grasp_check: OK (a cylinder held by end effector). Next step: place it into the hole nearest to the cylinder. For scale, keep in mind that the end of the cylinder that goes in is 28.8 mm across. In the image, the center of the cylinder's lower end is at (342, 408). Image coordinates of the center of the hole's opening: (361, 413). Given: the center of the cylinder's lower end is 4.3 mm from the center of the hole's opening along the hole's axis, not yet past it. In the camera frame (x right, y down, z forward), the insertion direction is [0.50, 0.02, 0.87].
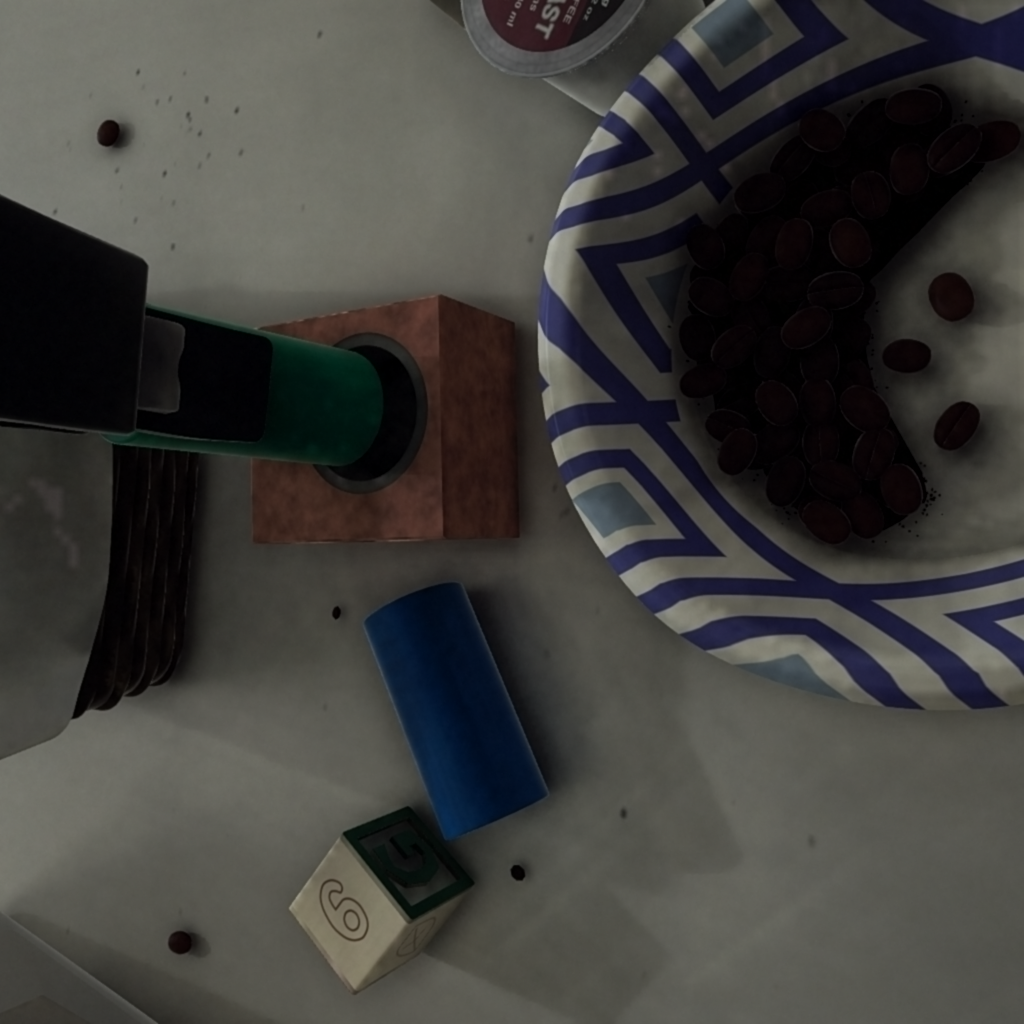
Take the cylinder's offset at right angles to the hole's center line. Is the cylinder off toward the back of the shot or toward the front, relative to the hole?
Toward the back

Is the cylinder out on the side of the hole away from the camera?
Yes

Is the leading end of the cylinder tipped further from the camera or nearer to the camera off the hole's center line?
nearer

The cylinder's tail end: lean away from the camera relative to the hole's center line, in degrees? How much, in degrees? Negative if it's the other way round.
7
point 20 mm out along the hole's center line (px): (307, 404)
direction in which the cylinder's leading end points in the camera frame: [0.59, 0.04, 0.80]
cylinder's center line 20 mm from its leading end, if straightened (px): (286, 399)
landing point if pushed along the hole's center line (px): (353, 410)
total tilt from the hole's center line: 7 degrees
